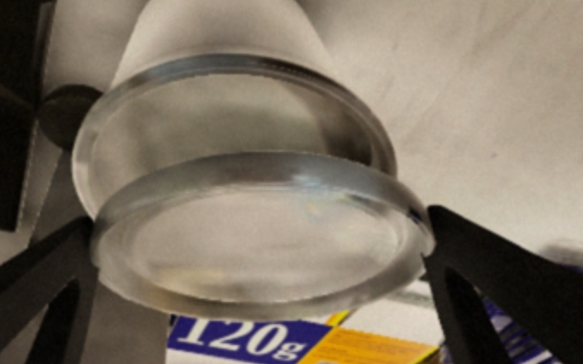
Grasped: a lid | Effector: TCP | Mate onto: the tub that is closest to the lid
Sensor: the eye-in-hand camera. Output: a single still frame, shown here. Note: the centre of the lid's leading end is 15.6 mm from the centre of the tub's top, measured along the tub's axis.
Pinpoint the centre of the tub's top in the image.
(235, 195)

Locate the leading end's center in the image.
(261, 243)

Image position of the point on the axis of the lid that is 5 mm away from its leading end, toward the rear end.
(261, 261)

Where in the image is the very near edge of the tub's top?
(234, 58)

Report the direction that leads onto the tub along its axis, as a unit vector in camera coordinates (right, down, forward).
[0.01, -0.66, 0.75]

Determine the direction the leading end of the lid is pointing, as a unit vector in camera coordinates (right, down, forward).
[-0.02, -0.79, 0.62]

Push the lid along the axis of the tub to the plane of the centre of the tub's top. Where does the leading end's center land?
(261, 198)

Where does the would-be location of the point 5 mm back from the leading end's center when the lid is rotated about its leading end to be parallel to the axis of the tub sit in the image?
(261, 259)

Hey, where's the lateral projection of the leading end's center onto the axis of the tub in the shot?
(232, 241)

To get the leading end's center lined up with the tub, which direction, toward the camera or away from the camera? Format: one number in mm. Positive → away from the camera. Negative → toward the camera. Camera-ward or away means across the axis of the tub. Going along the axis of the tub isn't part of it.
-1

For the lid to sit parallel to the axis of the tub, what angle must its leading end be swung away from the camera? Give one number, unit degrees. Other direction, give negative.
10.2

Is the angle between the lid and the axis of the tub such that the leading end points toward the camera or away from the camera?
toward

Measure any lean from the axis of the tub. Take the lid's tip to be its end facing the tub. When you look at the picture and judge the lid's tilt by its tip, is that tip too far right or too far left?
The tip is too far left.

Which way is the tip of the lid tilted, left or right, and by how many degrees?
Left, 1.9 degrees
